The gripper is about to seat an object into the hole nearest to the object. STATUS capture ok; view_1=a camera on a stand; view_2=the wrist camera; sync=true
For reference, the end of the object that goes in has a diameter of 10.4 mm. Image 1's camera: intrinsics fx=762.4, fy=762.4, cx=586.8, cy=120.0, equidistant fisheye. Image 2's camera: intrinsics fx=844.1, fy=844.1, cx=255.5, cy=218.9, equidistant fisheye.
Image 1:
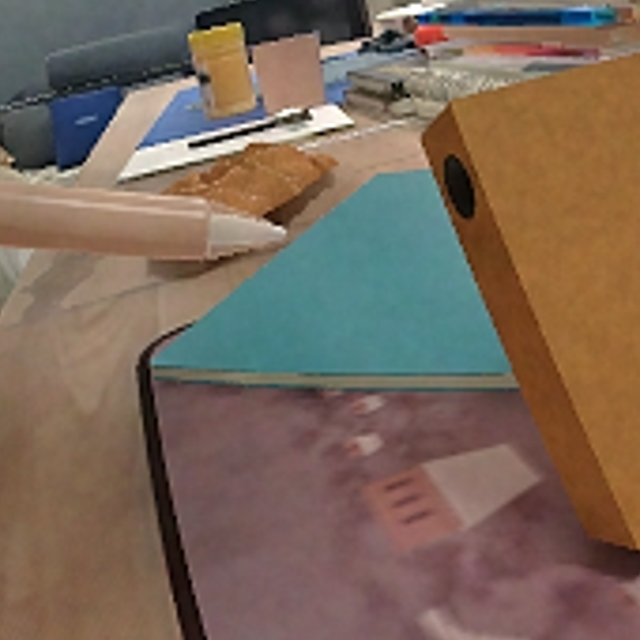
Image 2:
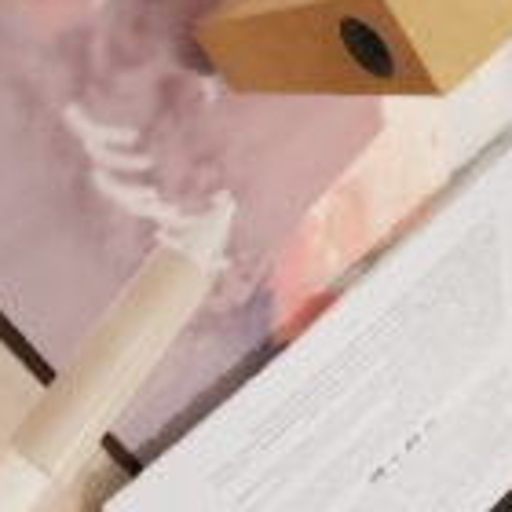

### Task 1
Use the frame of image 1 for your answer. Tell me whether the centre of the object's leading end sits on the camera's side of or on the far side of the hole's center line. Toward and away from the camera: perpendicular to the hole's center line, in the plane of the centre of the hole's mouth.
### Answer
camera's side
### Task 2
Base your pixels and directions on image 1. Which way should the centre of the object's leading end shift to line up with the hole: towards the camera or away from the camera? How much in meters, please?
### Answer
0.0052 m away
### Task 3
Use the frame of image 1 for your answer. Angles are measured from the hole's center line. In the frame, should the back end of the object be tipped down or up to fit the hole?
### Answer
down
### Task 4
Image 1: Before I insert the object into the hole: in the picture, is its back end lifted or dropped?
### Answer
Lifted
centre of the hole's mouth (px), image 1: (459, 187)
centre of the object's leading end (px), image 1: (285, 233)
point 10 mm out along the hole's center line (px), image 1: (411, 203)
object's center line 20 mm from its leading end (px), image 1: (168, 226)
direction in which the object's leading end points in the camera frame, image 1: [0.83, 0.09, 0.54]
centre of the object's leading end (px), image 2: (231, 203)
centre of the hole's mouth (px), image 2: (366, 48)
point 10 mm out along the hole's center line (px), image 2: (324, 82)
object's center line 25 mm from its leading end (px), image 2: (141, 324)
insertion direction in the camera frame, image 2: [0.74, -0.64, 0.22]
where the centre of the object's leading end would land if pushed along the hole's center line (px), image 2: (384, 73)
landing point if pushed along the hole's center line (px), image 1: (466, 176)
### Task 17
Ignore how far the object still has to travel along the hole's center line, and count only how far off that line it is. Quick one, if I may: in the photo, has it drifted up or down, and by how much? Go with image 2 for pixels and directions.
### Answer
Down, 5.4 mm
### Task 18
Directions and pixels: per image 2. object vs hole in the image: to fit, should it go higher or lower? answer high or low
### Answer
high
